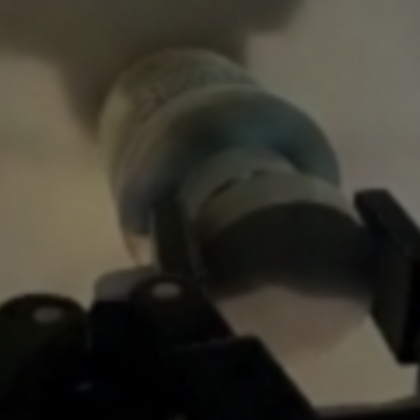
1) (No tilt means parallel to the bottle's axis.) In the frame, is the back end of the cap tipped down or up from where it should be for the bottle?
down

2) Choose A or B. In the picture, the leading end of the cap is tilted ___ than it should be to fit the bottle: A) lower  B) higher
B

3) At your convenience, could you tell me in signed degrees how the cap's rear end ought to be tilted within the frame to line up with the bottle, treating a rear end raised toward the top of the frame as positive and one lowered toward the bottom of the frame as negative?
+7°

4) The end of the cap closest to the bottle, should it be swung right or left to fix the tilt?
It should be swung left.

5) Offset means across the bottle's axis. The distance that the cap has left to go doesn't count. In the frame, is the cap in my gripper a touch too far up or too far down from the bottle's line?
down

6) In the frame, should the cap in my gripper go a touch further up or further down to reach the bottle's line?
up
